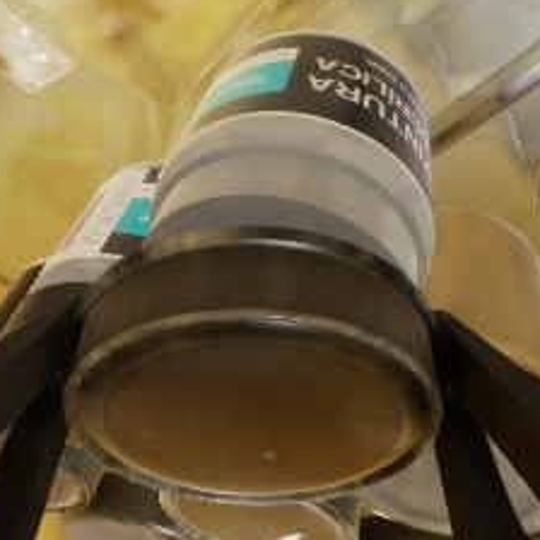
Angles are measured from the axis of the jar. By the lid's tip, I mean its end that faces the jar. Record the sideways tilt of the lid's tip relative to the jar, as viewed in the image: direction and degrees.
Left, 10°
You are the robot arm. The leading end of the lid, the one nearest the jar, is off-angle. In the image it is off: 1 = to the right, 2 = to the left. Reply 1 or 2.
2
